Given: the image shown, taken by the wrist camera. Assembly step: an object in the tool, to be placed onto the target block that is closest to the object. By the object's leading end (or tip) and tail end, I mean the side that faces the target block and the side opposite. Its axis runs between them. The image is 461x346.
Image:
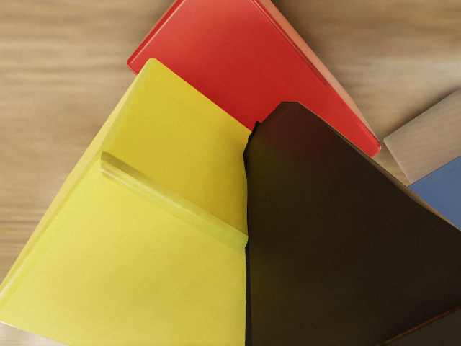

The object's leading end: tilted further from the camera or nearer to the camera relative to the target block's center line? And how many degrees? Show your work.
Leading end at (241, 208)
10 mm back along its center line: (244, 245)
If it were straight, that would be at (242, 246)
The difference has a component of 0.4 px nearer to the camera
At about 3.83 px/mm, that's 0.4 / 3.83 = 0.1 mm
Its tail end leans asin(0.1 / 10) = 1° that way, so its leading end points further from the camera
Answer: Further, 1°
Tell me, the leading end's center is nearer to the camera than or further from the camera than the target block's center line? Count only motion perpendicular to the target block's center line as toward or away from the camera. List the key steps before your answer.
Leading end at (241, 208), target block at (264, 111)
Gap along the axis ≈ 24.7 mm
Pushed straight on, it lands at (240, 143)
Its miss has a component of 30.1 px further from the camera
Scale that way ≈ 3.51 px/mm
Offset = 30.1 / 3.51 = 8.6 mm
Answer: Further
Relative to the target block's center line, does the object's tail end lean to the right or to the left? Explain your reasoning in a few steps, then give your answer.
Leading end at (241, 208)
10 mm back along its center line: (244, 245)
If it were straight, that would be at (242, 246)
The difference has a component of 1.5 px to the right
At about 5.62 px/mm, that's 1.5 / 5.62 = 0.3 mm
Its tail end leans asin(0.3 / 10) = 2° that way, so its leading end points to the left
Answer: Right
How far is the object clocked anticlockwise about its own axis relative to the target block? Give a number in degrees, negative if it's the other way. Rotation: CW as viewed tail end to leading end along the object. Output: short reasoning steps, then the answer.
Across its leading end, its midline runs from (104, 122) to (339, 269)
Matched to the target block, that would run from (114, 110) to (329, 275)
So it's rolled about 6° anticlockwise
Answer: 6
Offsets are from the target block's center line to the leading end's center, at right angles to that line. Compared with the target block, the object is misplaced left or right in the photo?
Left
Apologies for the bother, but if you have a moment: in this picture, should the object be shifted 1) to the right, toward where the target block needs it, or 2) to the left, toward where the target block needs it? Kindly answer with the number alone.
1
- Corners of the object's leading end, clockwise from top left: (152, 53), (392, 234), (293, 298), (66, 178)
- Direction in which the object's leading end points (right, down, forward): [-0.01, -0.58, 0.81]
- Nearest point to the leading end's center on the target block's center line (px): (273, 171)
